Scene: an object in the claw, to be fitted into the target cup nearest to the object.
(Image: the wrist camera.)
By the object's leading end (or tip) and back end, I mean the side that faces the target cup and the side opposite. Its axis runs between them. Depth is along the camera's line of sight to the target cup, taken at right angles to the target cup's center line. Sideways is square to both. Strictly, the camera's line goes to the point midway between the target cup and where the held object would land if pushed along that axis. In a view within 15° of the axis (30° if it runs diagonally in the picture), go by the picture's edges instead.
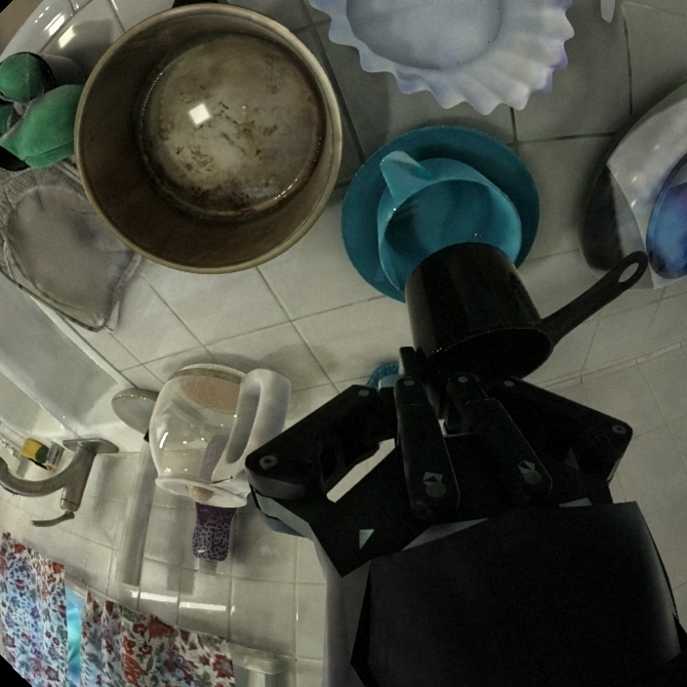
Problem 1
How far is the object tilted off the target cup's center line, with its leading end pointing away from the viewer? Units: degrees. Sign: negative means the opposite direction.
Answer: -10
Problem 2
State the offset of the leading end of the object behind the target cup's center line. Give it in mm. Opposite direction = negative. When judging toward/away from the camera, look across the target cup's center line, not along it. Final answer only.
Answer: 14.6
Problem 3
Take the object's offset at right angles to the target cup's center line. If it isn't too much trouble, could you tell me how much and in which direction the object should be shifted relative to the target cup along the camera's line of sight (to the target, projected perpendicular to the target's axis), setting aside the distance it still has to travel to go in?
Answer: 14.6 mm toward the camera
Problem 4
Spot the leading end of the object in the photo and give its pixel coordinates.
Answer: (459, 281)
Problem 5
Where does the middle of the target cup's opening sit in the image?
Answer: (454, 247)
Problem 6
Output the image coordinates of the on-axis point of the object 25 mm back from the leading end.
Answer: (470, 313)
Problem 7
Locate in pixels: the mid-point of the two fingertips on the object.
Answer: (417, 363)
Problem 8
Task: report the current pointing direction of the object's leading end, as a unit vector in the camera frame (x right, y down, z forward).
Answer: [-0.08, -0.83, 0.55]
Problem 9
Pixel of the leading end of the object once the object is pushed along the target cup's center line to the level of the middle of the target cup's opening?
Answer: (453, 268)
